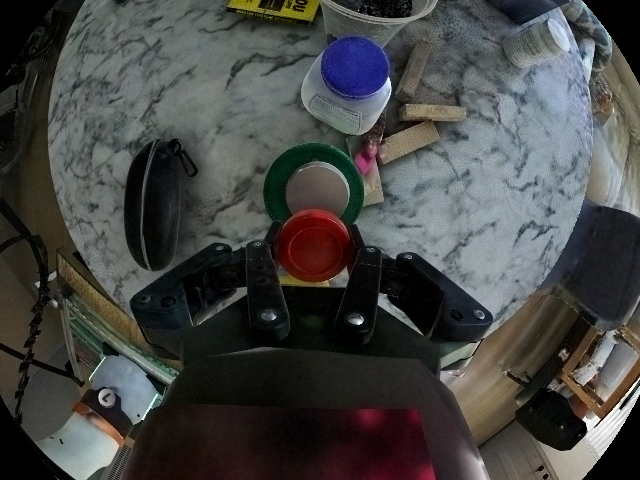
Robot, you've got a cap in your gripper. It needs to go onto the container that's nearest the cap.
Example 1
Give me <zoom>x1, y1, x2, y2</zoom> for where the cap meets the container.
<zoom>190, 60, 430, 300</zoom>
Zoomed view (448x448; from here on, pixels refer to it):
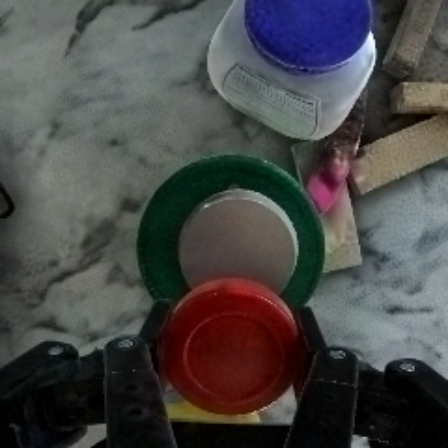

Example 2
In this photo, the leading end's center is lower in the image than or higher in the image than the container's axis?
lower

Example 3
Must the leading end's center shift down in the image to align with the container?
no

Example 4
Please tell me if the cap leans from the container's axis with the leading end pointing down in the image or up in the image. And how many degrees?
up, 4.6 degrees

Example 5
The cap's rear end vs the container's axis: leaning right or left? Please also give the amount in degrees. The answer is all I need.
0.0 degrees
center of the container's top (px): (237, 256)
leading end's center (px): (231, 340)
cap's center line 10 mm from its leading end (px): (231, 353)
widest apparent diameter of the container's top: 117 px
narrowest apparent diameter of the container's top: 113 px
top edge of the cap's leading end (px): (231, 277)
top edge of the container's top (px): (237, 197)

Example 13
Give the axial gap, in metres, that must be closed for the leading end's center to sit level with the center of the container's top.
Unclear when looking along the axis: probably 0.0020 to 0.0180 m. A look from the side would help.
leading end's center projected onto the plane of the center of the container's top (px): (232, 332)
